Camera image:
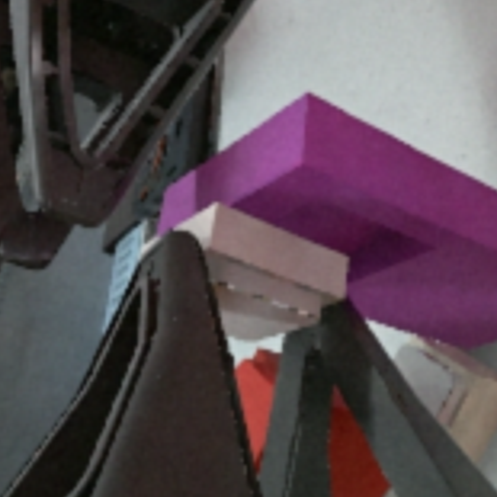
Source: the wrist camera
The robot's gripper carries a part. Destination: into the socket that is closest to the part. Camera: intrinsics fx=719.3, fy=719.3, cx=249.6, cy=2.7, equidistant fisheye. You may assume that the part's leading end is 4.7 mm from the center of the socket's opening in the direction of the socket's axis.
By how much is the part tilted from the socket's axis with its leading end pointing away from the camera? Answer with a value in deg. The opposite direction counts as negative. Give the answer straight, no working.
0
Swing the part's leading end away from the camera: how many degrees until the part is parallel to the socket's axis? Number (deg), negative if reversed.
0
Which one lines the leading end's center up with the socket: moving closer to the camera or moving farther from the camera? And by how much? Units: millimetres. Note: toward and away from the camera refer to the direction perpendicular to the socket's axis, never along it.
4.4 mm farther
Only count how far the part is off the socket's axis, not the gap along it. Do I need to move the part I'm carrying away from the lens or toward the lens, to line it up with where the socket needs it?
I need to move it away from the lens.
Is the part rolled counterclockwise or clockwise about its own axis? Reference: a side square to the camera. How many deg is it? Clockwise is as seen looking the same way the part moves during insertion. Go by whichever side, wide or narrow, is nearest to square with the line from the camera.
30 degrees clockwise
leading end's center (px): (241, 252)
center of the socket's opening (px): (329, 248)
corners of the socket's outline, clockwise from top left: (224, 246), (319, 197), (437, 247), (336, 287)
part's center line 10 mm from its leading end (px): (234, 296)
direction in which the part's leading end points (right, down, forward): [0.14, -0.71, 0.69]
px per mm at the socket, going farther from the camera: 1.9
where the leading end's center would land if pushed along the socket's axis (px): (244, 232)
